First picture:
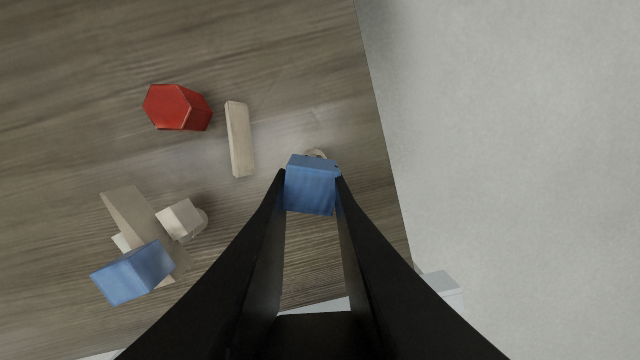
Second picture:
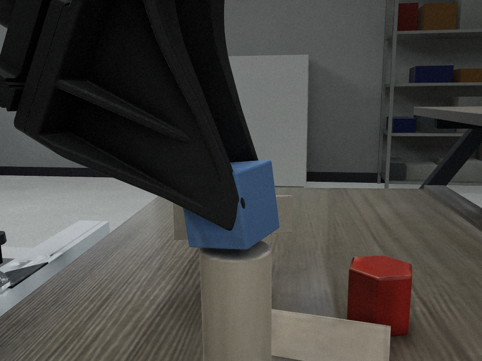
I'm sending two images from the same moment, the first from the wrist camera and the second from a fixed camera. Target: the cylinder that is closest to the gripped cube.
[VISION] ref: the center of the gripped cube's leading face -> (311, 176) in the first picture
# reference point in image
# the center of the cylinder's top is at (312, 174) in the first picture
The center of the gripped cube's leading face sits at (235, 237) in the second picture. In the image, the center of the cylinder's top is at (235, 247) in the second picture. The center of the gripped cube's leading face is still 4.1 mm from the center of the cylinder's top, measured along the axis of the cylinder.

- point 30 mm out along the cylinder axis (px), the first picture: (311, 183)
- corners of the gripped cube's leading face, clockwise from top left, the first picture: (291, 153), (336, 160), (329, 197), (287, 191)
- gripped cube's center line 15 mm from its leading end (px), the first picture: (310, 183)
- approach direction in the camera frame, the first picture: [-0.02, -0.19, 0.98]
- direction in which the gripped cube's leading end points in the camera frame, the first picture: [-0.03, -0.31, 0.95]
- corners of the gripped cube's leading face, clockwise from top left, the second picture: (188, 247), (226, 226), (280, 227), (247, 250)
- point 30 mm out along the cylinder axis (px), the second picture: (234, 175)
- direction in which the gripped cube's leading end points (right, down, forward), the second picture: [0.13, 0.98, 0.15]
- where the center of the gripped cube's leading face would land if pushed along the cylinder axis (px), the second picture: (235, 246)
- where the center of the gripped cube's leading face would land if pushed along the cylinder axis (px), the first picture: (311, 175)
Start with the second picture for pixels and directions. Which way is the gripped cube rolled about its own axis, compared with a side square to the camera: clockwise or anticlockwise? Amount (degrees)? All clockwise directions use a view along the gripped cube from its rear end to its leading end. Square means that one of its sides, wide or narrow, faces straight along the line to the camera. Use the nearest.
32 degrees clockwise
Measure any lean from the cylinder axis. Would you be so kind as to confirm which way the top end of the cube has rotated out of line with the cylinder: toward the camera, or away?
Away
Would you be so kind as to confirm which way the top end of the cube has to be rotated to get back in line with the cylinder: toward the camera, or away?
Toward
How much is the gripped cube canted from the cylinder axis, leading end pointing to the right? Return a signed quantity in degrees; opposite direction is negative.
7
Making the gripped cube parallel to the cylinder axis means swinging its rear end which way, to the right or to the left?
right
